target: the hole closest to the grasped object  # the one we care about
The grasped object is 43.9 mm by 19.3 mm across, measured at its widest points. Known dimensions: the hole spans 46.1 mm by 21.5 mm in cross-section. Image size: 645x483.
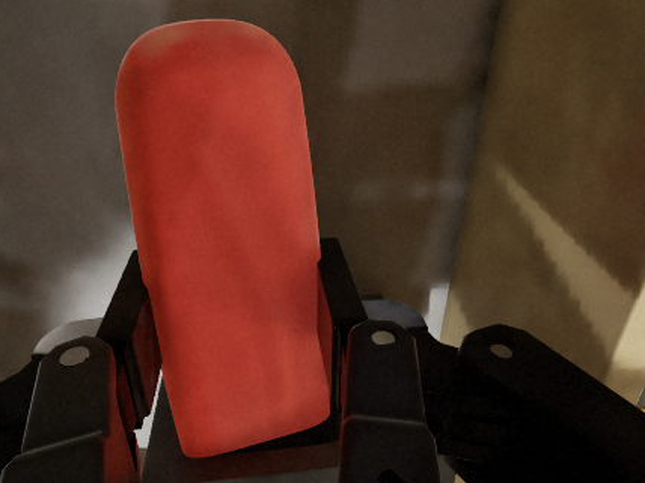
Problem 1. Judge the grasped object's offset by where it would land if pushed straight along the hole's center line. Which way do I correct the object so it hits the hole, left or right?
right
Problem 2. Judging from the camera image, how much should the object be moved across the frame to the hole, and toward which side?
4.4 mm toward the right
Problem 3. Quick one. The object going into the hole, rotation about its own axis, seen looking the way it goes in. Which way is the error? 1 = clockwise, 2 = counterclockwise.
2
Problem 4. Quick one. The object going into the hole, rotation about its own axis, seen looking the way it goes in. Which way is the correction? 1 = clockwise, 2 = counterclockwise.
1
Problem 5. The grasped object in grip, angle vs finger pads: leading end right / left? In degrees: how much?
right, 3°
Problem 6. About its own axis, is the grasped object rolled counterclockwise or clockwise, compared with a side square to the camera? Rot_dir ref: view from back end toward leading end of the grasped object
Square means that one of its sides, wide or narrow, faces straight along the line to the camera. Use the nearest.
counterclockwise
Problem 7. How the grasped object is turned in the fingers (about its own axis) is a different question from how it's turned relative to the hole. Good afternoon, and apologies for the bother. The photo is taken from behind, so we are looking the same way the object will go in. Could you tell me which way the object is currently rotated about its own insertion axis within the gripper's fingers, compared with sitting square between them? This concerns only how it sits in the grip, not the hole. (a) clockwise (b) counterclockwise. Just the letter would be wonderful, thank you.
b
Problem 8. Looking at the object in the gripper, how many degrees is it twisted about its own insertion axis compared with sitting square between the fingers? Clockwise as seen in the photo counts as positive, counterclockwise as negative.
-12°
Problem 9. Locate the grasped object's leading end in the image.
[254, 417]
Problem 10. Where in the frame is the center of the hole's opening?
[269, 418]
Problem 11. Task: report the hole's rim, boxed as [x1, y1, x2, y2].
[190, 387, 349, 455]
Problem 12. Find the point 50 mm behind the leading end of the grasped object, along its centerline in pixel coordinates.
[233, 275]
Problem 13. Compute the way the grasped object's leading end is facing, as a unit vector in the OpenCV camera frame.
[0.07, 0.88, 0.47]
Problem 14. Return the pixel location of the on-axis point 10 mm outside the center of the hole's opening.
[267, 394]
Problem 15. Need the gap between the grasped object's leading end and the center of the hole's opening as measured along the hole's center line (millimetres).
1.1 mm
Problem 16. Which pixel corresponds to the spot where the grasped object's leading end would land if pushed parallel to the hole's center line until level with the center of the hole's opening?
[254, 419]
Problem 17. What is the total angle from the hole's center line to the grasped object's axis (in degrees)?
1°
